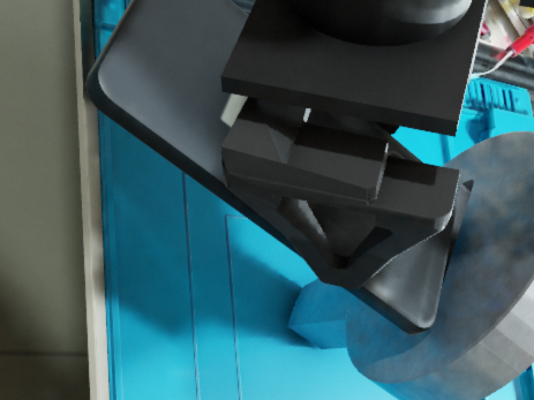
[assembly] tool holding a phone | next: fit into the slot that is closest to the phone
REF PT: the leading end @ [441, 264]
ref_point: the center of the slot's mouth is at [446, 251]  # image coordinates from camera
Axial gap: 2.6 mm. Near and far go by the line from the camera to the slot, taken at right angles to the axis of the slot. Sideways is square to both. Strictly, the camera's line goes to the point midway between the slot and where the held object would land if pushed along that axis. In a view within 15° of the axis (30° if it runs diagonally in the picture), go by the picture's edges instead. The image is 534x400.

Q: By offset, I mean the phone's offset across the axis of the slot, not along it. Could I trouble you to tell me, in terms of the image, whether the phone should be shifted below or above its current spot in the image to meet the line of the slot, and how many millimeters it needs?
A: Above, 5.5 mm
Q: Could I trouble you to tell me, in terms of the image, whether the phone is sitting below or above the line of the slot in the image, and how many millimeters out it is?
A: Below, 5.5 mm
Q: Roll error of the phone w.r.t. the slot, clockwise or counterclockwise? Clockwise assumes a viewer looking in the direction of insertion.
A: counterclockwise
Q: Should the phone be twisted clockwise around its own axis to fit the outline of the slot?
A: yes
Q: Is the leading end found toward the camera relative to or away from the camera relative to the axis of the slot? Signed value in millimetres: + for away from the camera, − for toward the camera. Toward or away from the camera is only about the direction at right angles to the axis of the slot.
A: -8.9
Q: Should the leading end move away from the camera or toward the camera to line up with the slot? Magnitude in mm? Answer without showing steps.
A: away, 8.9 mm
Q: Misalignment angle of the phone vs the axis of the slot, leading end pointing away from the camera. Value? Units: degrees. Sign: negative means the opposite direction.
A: 1
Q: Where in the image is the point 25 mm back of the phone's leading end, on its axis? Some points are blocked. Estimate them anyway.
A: [398, 230]
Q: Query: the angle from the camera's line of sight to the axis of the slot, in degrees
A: 61°
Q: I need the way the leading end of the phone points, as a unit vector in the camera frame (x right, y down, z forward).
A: [0.73, 0.55, 0.41]
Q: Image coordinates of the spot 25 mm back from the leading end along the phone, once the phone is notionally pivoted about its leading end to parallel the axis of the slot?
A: [398, 230]
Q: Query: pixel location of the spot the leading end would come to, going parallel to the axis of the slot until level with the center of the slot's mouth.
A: [446, 268]
